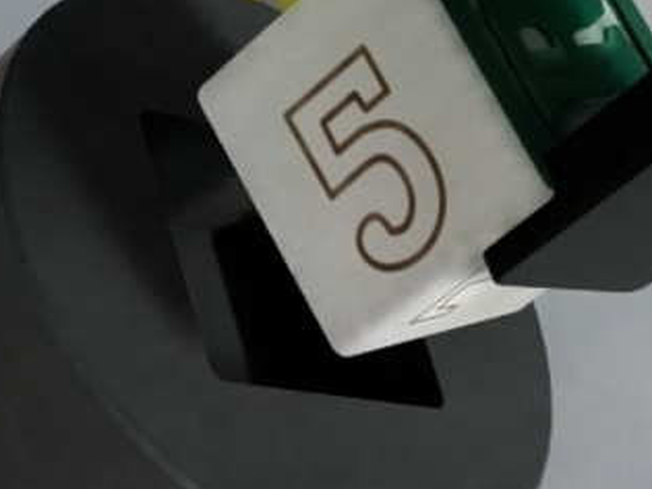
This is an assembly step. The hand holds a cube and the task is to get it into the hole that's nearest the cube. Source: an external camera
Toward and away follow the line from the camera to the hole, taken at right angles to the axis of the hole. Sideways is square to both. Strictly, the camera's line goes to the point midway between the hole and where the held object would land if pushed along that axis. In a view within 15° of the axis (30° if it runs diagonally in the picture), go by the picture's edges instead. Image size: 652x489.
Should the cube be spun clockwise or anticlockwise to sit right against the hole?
clockwise
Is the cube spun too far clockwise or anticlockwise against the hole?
anticlockwise
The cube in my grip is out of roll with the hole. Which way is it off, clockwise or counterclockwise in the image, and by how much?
Counterclockwise, by 18°.
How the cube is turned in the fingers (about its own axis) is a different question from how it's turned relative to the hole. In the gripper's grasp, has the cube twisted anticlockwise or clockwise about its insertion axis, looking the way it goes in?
Anticlockwise
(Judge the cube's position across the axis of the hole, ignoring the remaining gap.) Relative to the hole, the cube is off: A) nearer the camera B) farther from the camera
A
